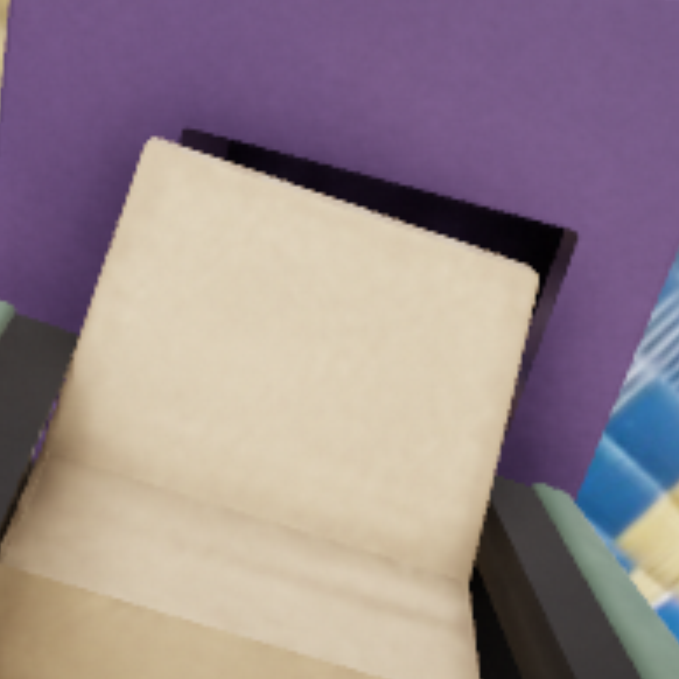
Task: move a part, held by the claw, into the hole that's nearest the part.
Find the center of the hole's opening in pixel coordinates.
(324, 361)

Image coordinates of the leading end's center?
(276, 380)

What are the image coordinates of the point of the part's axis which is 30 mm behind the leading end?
(280, 498)

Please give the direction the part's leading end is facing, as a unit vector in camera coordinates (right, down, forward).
[0.03, -0.37, 0.93]

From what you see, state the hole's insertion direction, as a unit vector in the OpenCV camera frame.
[0.30, -0.34, 0.89]

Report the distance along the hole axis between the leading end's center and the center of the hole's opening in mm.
10 mm

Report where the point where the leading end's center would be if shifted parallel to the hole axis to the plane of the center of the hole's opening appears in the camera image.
(295, 354)

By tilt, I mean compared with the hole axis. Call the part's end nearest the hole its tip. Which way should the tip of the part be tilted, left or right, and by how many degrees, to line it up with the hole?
Right, 16 degrees

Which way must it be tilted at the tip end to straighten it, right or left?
right

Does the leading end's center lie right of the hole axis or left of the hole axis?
Left

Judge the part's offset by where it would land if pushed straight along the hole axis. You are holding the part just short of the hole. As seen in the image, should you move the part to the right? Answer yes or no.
Yes

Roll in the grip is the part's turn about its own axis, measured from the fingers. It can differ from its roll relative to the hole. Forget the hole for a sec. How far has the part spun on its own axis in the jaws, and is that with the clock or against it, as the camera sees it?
2 degrees against the clock

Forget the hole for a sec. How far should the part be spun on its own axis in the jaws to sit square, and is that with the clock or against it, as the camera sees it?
2 degrees with the clock

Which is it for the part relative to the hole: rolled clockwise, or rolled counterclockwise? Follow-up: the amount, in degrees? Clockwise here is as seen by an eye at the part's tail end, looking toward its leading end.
Clockwise, 7°

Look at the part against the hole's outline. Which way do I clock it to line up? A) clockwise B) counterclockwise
B
